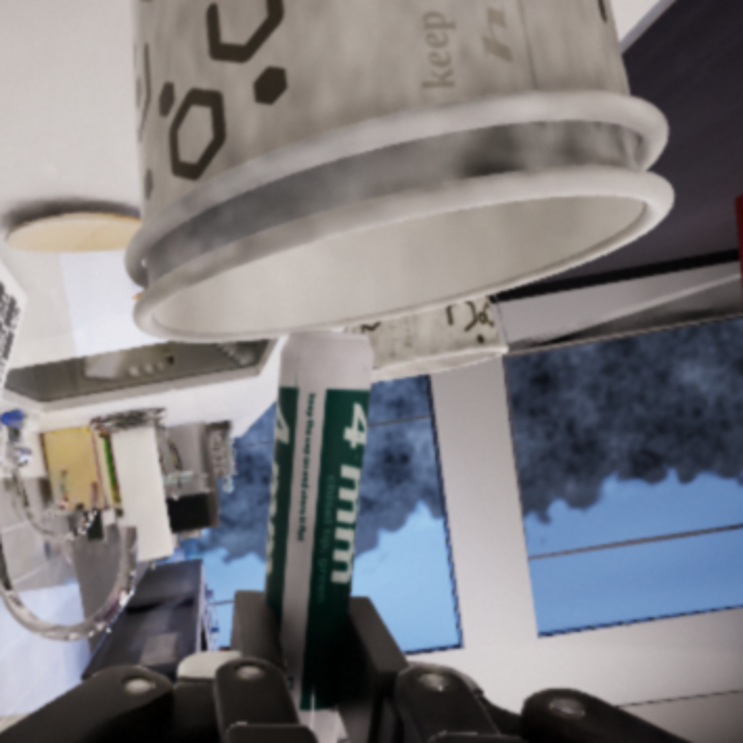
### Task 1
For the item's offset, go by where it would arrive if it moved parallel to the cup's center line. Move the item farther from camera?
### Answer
No

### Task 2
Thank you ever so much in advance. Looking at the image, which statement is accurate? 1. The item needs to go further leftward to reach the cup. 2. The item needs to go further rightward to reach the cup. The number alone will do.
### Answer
2

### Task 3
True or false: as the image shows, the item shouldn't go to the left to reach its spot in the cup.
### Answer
True

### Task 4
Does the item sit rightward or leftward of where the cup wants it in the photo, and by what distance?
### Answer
Leftward, 9.9 mm

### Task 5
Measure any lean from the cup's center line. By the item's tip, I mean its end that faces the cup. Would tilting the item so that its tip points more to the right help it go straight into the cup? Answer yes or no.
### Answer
no

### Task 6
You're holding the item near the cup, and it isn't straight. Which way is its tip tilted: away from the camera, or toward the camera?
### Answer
toward

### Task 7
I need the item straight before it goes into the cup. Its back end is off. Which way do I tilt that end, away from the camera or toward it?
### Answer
Toward the camera.
